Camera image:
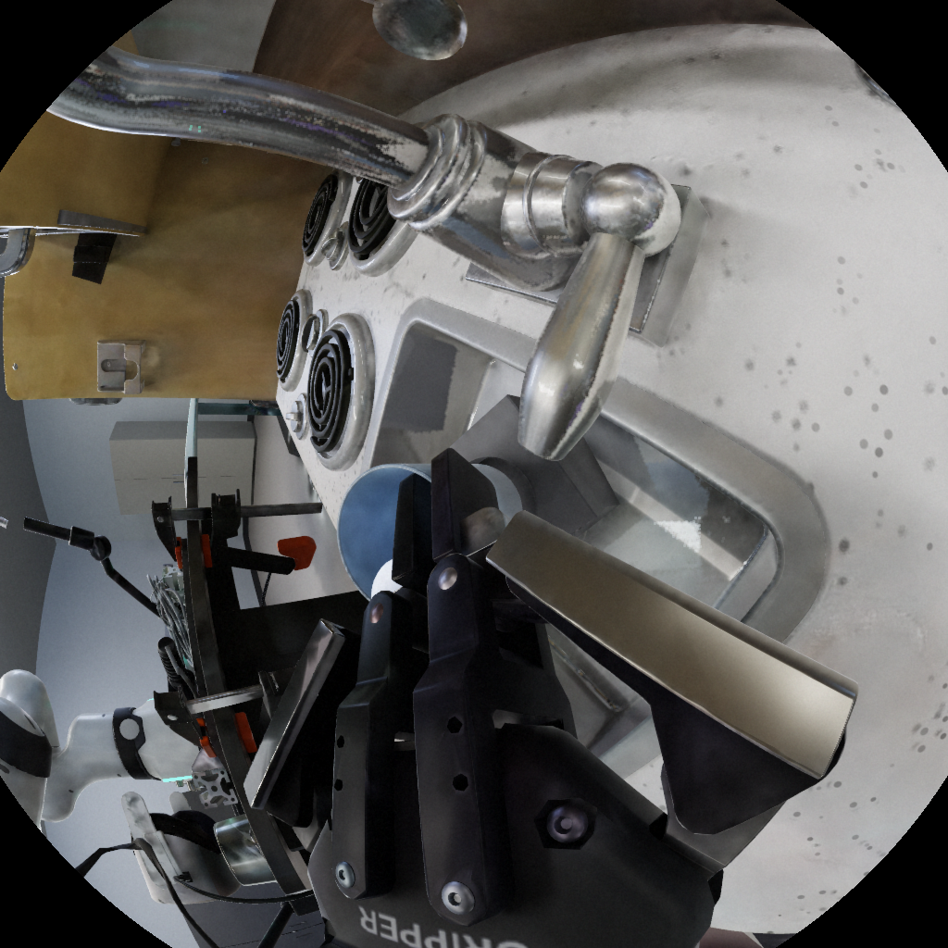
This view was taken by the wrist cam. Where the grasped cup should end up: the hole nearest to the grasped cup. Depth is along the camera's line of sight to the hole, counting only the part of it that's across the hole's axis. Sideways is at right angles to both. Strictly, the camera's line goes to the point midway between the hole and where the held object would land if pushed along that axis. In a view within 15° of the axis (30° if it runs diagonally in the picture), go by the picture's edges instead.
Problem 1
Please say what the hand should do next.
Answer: Tilt the grasped cup's back end 5° away from the viewer, pivoting on its leading end. Then slide it straight in.
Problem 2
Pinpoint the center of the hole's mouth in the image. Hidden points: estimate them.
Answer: (490, 505)
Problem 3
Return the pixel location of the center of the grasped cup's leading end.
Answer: (478, 510)
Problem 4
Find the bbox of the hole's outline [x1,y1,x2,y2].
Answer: [448, 457, 536, 551]
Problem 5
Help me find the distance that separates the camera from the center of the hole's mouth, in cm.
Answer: 18.6 cm
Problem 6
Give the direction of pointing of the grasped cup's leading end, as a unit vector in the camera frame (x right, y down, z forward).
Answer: [0.40, -0.08, 0.92]
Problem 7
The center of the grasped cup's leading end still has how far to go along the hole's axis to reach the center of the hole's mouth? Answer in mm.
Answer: 13.9 mm
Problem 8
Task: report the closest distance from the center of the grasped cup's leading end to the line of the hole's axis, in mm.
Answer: 0.8
